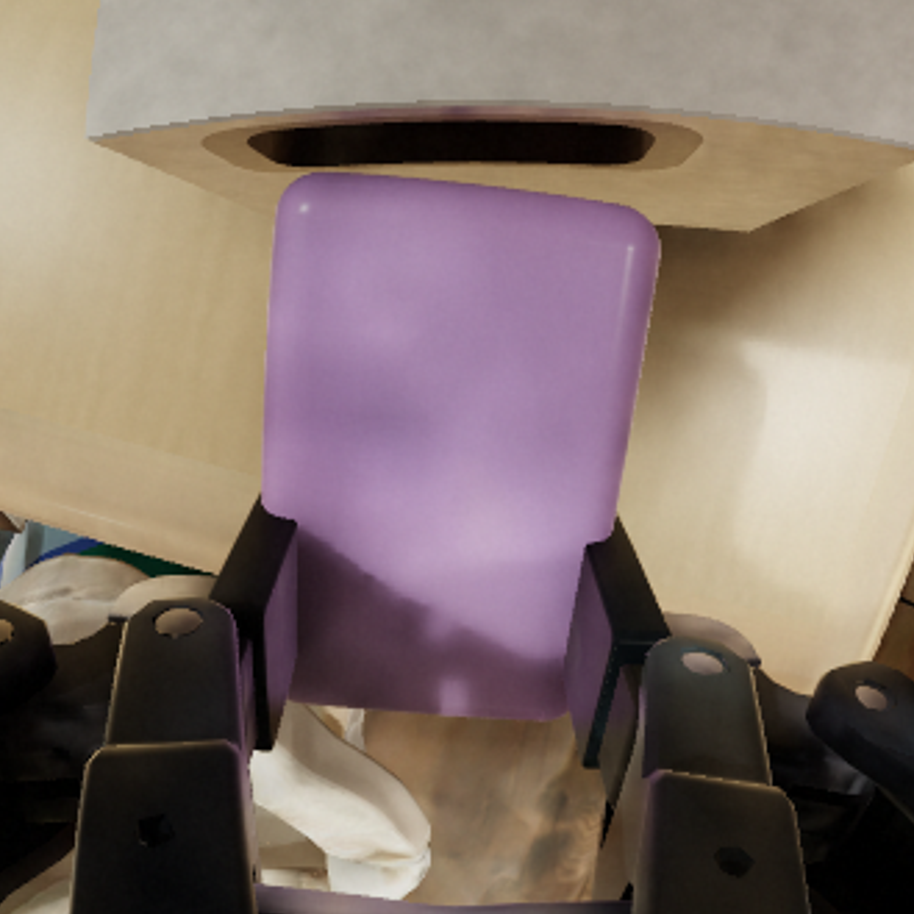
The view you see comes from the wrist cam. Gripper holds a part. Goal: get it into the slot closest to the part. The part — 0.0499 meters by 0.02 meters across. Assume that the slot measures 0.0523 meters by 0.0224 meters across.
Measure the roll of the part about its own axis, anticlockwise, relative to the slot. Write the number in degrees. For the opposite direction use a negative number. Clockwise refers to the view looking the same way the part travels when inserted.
-5.7

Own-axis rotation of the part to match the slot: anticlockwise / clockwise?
Anticlockwise

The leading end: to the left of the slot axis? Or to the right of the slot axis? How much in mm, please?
Right, 3.2 mm

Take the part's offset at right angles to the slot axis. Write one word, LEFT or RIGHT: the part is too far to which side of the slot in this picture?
RIGHT

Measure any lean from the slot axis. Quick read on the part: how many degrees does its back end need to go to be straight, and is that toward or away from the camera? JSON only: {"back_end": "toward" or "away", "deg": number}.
{"back_end": "toward", "deg": 8.3}

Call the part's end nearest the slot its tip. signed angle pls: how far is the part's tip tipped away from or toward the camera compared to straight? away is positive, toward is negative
-8.3°

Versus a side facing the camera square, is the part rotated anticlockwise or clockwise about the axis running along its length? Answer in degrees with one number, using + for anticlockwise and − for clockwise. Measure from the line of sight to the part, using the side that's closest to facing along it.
-1.4

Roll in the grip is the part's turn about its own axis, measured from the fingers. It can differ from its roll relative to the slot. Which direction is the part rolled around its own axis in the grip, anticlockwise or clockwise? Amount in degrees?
Anticlockwise, 0.3 degrees
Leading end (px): (473, 185)
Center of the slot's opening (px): (450, 143)
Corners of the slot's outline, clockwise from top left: (231, 134), (664, 128), (636, 167), (284, 169)
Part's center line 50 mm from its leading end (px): (435, 535)
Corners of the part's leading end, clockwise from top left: (289, 167), (657, 209), (629, 210), (312, 175)
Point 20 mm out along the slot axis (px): (447, 290)
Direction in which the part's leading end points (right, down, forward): [0.13, -0.92, -0.38]
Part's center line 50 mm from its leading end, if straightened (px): (469, 554)
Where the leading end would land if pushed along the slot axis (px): (474, 144)
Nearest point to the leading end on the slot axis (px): (449, 185)
